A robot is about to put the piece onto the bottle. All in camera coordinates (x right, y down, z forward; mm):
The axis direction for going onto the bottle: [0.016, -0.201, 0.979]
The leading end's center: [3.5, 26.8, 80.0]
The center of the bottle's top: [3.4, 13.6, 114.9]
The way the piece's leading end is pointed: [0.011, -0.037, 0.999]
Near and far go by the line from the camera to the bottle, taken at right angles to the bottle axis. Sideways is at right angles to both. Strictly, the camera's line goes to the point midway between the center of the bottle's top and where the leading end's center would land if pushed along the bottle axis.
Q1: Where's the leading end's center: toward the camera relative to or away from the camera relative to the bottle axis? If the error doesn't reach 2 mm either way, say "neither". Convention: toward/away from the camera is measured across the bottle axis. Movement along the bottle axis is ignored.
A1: away
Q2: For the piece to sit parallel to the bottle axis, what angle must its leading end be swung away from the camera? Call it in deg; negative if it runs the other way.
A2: -9
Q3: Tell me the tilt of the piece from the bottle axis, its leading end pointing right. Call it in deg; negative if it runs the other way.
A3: -1
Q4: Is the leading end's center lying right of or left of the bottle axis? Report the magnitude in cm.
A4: 0.04 cm right
